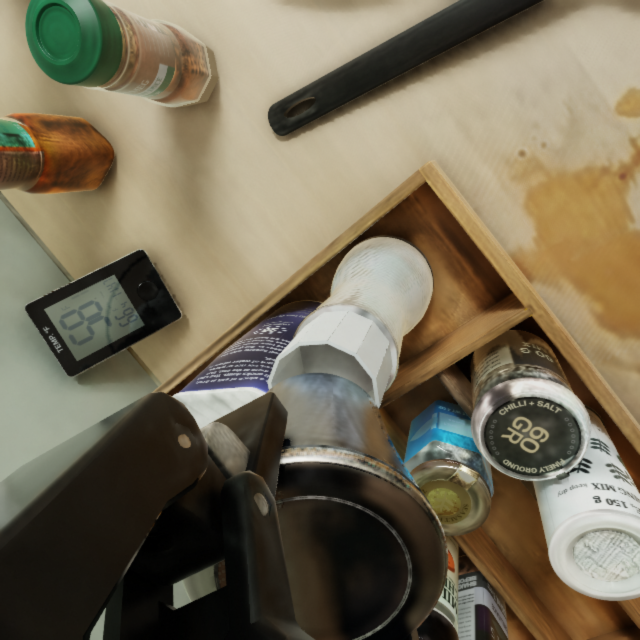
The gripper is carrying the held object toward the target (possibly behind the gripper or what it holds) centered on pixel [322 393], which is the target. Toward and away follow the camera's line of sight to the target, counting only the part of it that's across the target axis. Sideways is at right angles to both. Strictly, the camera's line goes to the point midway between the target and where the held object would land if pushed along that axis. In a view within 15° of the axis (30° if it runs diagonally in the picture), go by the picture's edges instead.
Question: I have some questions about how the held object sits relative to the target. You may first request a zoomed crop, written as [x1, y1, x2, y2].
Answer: [80, 260, 460, 640]
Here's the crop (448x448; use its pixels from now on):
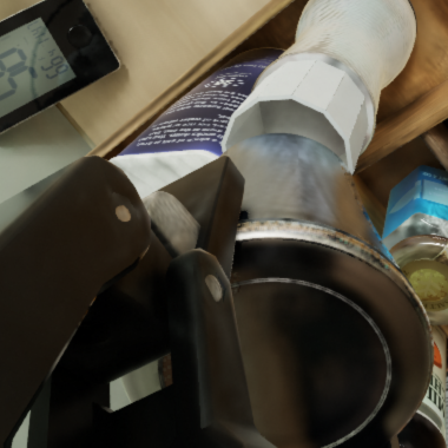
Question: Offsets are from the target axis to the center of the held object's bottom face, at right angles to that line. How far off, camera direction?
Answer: 11.2 mm too far from the camera.
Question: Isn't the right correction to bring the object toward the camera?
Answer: Yes
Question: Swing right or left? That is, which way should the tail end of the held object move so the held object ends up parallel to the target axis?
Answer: Left
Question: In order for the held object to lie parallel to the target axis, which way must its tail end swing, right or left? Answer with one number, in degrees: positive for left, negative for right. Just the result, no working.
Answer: +13
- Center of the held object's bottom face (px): (279, 203)
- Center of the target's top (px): (285, 157)
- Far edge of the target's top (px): (259, 207)
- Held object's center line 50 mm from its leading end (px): (275, 328)
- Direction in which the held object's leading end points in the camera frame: [0.01, -0.33, 0.94]
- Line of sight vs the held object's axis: 32°
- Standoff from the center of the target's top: 6.4 mm
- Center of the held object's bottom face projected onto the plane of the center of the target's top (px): (284, 193)
